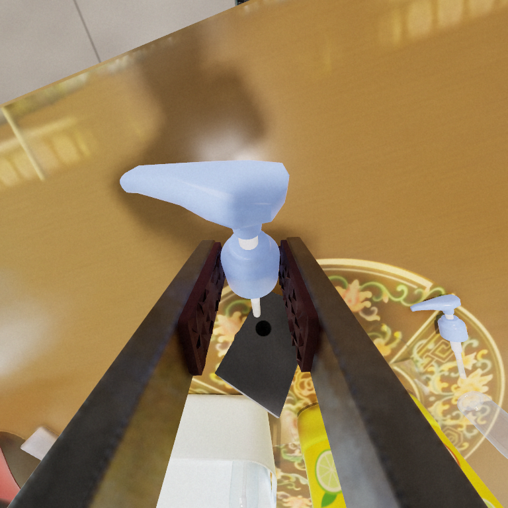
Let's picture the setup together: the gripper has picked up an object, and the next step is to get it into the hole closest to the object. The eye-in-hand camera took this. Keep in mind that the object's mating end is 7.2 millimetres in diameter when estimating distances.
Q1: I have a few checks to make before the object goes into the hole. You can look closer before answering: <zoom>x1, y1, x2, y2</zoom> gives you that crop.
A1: <zoom>200, 250, 300, 350</zoom>
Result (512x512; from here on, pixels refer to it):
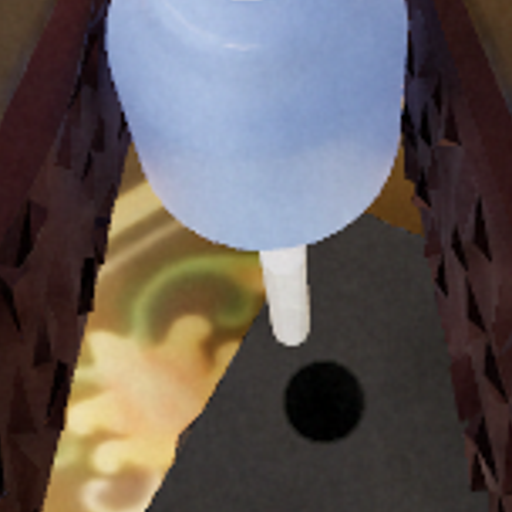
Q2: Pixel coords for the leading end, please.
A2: (291, 326)
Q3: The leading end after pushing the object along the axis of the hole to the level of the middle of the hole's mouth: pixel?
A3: (301, 404)
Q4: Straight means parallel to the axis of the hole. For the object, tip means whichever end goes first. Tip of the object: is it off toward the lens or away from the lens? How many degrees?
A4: Away from the lens, 9°
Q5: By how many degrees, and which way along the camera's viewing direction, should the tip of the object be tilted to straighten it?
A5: 9° toward the camera
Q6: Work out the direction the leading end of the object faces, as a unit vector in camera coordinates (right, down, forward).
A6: [0.04, 0.54, 0.84]
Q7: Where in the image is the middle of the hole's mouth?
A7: (323, 400)
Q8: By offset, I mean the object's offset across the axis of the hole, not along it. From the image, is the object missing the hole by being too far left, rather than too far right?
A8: Yes
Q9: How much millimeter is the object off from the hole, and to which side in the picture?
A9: 3.5 mm to the left
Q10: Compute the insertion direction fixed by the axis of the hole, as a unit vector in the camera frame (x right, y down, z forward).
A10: [0.07, 0.66, 0.75]
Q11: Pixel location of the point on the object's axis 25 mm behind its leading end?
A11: (284, 261)
